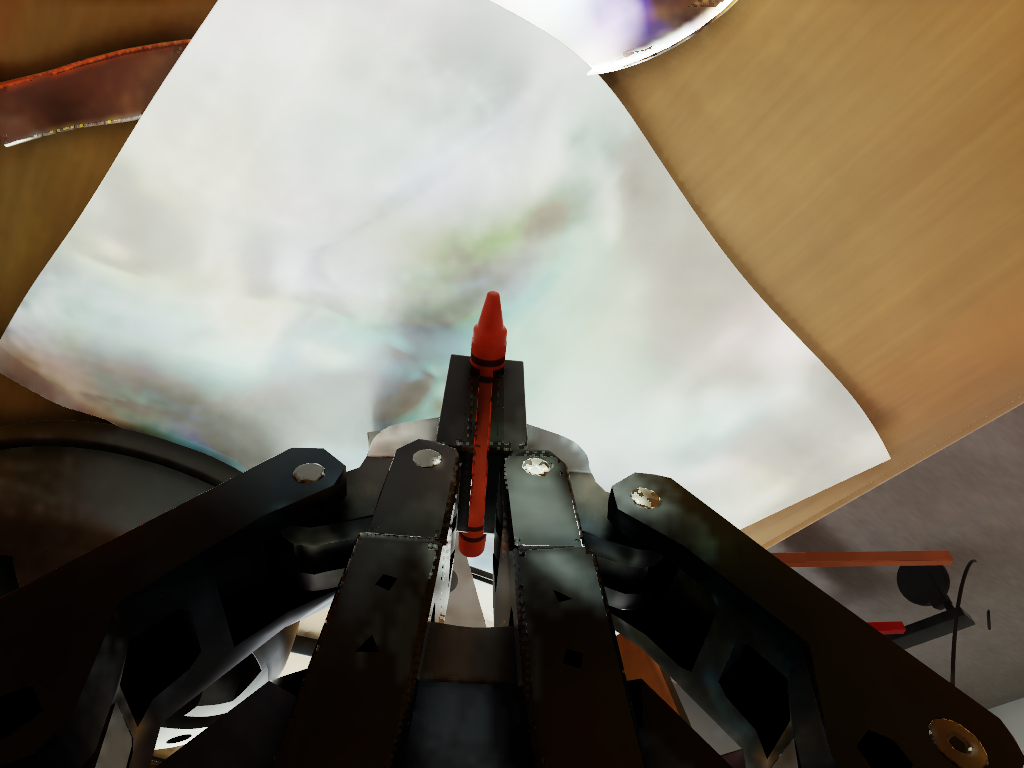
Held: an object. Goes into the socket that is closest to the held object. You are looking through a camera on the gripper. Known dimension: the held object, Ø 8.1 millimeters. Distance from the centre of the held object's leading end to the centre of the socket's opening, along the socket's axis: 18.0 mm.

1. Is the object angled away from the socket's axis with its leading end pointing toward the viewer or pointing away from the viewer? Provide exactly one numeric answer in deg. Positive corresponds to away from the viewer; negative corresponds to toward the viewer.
-6
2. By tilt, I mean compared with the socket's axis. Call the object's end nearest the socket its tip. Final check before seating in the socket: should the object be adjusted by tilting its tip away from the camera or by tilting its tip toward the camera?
It should be adjusted by tilting its tip 6° away from the camera.
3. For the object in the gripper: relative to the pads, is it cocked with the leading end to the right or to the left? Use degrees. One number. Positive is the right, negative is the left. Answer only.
0
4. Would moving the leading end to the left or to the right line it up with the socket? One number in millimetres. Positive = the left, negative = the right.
8.1
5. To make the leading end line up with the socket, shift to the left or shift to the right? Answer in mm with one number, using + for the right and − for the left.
-8.1
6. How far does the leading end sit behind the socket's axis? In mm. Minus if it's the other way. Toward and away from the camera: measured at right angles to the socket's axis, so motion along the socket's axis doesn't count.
-0.2
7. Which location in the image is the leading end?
[471, 547]
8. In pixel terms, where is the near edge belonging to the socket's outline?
[441, 594]
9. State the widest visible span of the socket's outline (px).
31
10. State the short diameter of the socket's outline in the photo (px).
27
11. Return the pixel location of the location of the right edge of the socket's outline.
[458, 580]
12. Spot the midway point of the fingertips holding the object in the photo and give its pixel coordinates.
[484, 392]
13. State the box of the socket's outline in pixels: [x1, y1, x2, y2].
[427, 566, 458, 594]
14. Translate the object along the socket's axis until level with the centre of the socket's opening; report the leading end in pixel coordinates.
[468, 581]
